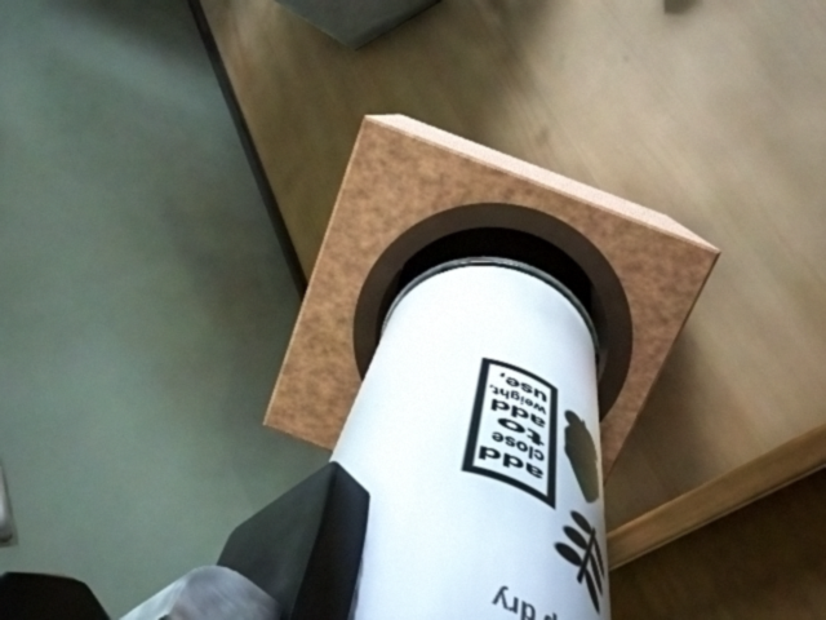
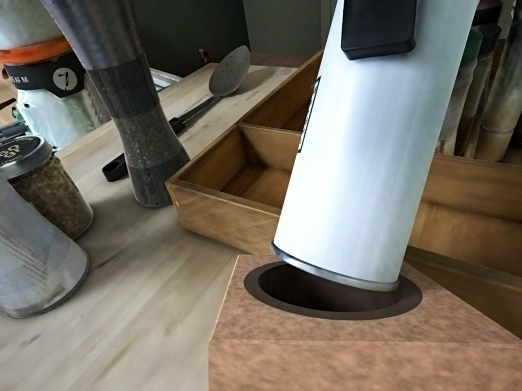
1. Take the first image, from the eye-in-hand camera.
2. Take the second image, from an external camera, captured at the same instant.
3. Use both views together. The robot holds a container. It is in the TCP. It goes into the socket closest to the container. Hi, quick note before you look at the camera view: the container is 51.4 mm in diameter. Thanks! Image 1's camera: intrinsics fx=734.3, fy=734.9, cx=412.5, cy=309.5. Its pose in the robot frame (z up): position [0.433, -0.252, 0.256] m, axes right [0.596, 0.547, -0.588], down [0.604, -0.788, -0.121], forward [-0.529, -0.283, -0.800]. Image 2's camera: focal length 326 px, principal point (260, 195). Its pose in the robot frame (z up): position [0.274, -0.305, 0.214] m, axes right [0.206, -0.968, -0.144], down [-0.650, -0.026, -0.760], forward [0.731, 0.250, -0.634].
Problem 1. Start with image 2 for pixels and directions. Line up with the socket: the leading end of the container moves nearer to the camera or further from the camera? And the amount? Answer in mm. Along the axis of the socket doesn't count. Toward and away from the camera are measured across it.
0 mm

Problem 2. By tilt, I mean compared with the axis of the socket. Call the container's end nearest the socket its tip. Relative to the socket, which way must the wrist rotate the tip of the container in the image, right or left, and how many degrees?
Right, 14 degrees

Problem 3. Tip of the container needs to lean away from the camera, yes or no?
Yes

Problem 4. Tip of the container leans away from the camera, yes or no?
No
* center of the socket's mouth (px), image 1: (489, 342)
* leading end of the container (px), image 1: (487, 355)
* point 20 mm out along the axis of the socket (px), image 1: (487, 369)
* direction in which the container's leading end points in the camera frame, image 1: [0.18, -0.48, 0.86]
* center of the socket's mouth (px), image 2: (328, 281)
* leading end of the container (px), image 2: (331, 264)
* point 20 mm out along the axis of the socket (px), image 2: (329, 232)
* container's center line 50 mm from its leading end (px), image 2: (364, 143)
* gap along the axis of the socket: 7 mm
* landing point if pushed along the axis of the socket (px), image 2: (330, 281)
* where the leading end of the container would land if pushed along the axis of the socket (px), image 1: (488, 345)

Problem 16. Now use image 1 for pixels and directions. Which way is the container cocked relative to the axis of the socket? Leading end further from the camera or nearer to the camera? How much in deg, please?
nearer, 14 degrees

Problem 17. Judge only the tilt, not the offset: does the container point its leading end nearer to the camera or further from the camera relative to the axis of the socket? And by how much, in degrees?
nearer, 14 degrees

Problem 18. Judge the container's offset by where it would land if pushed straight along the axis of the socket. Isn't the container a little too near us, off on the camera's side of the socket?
No

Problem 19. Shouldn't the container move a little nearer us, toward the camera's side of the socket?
Yes
